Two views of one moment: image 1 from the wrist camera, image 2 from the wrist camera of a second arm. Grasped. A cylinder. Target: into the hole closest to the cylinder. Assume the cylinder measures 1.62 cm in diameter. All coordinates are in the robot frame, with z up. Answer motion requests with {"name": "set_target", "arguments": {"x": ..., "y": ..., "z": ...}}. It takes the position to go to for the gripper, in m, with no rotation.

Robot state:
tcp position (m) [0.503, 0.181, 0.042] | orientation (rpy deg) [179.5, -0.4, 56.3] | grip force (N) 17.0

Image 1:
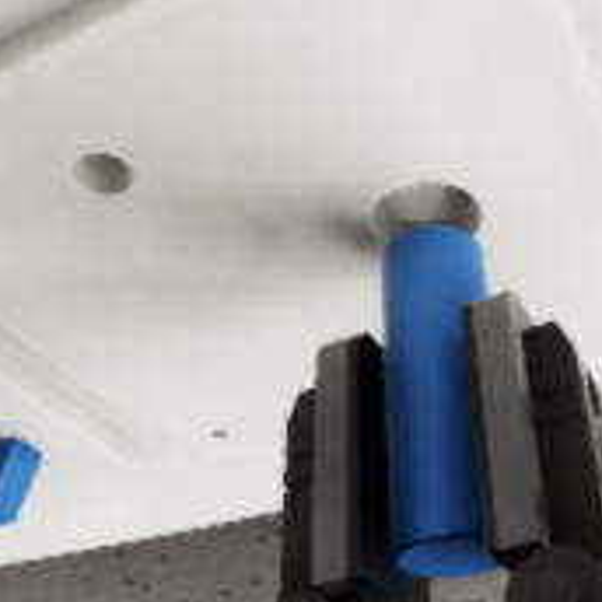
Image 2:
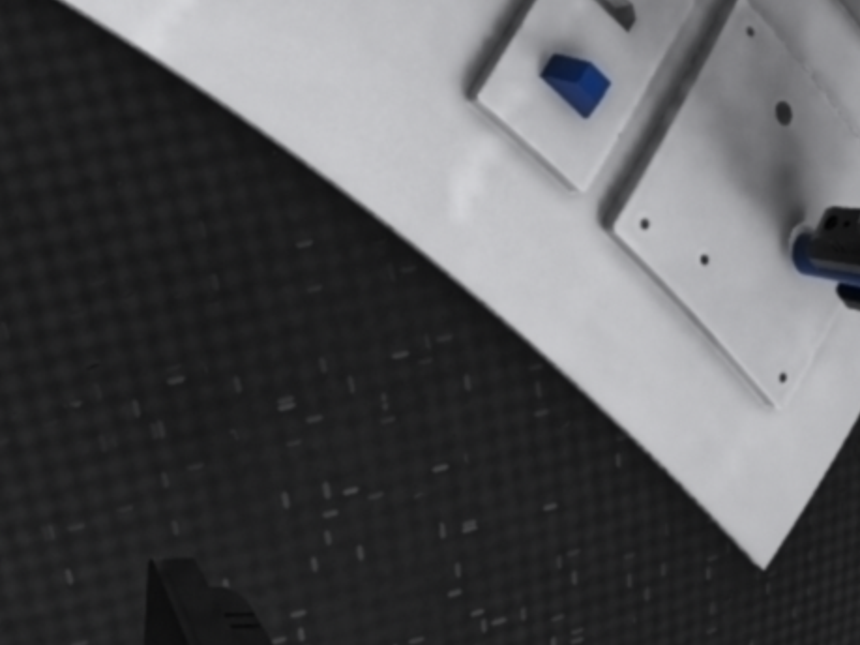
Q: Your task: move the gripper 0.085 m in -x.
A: {"name": "set_target", "arguments": {"x": 0.418, "y": 0.181, "z": 0.042}}

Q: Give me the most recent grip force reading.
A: 17.0 N
